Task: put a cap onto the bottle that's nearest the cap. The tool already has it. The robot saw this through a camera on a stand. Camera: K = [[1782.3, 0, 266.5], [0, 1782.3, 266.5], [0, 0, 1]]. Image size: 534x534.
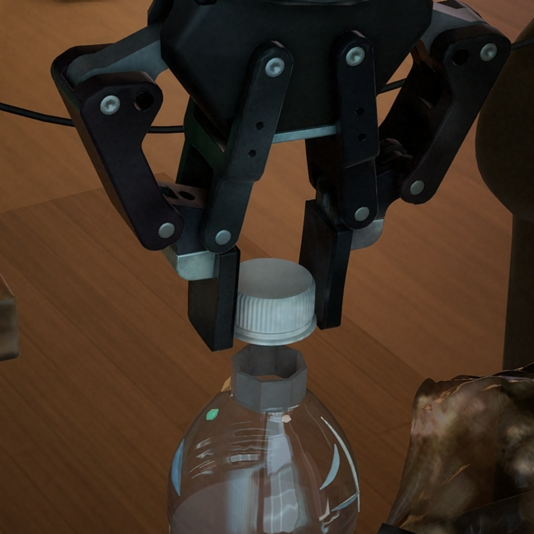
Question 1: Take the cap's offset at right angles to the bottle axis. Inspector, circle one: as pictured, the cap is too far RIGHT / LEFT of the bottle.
Left

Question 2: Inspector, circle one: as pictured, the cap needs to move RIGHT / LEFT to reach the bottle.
Right

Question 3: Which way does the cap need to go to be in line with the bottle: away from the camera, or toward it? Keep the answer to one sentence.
It needs to go toward the camera.

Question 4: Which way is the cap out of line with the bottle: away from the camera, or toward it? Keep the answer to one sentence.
It is out of line away from the camera.

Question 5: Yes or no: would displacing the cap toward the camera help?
Yes
